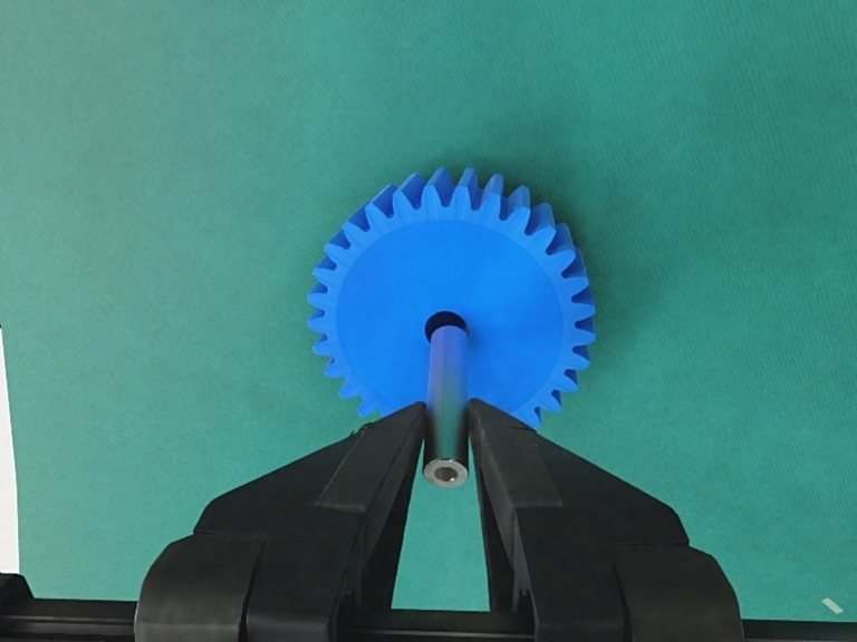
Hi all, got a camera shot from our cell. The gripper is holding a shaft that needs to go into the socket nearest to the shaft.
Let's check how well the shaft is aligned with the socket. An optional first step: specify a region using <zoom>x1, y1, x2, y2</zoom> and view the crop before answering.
<zoom>340, 310, 520, 490</zoom>
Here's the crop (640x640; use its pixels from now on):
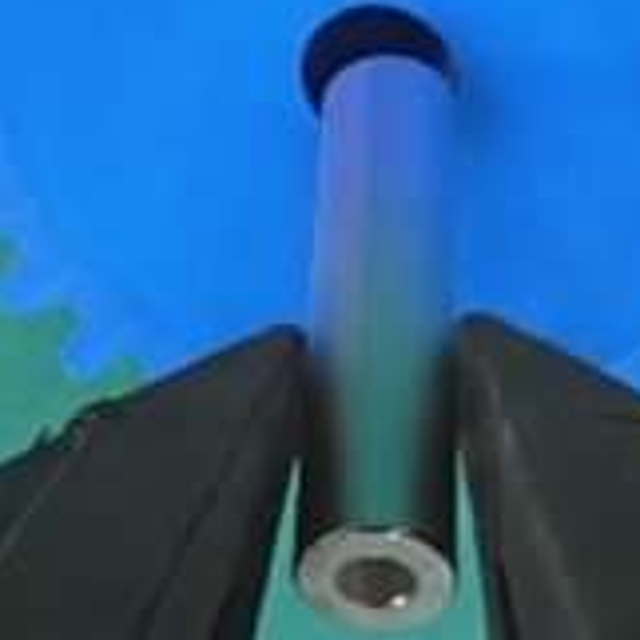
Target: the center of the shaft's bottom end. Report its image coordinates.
(389, 103)
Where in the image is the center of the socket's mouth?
(378, 75)
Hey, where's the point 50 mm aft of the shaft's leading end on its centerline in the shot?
(375, 544)
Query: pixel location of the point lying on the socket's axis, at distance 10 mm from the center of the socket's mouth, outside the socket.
(365, 123)
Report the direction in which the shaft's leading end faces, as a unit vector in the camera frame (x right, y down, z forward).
[0.05, -0.62, 0.78]
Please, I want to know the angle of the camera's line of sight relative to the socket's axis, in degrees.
27 deg
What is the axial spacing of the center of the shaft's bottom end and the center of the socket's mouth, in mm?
5.0 mm
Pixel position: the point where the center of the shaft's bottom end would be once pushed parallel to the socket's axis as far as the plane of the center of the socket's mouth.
(395, 80)
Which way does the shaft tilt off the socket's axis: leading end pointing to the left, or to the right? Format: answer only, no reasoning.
left
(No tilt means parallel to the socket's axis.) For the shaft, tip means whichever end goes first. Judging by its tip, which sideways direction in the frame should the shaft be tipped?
Right
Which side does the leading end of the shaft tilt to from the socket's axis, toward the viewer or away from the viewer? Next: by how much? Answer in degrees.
toward, 13 deg
